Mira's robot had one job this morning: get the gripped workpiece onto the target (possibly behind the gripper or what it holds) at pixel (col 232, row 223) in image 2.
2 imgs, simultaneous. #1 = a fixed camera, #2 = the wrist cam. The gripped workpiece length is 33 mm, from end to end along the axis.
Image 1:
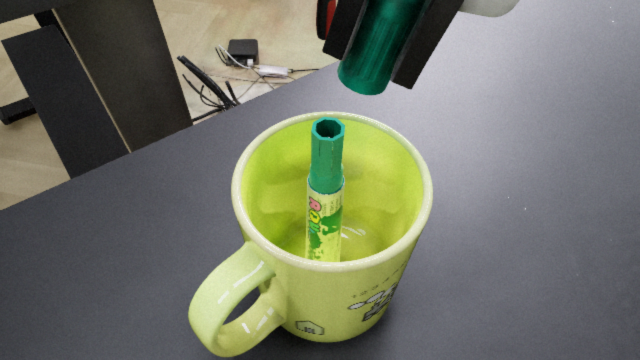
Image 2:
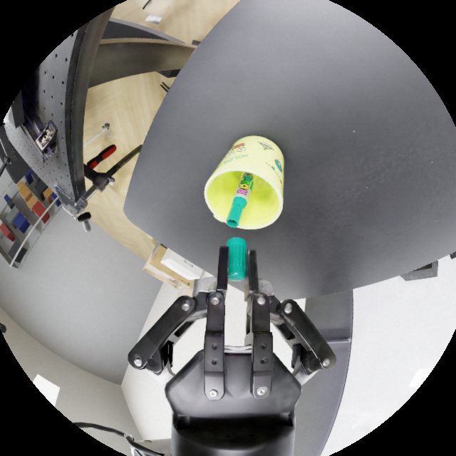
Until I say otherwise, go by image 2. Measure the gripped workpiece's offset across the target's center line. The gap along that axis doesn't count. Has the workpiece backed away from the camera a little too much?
No

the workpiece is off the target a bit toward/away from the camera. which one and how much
toward, 4.4 mm

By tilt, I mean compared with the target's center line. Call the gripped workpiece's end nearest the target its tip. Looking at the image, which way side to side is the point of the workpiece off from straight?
Left

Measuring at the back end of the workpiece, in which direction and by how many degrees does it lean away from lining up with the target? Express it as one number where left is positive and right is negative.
-13.3°

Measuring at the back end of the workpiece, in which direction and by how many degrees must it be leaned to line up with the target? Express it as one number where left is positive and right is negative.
+13.3°

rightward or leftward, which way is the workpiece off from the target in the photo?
rightward

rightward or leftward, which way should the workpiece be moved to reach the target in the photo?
leftward

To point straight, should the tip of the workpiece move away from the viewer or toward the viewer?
toward

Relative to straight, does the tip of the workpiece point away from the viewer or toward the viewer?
away

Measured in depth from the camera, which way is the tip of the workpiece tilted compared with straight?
Away from the camera
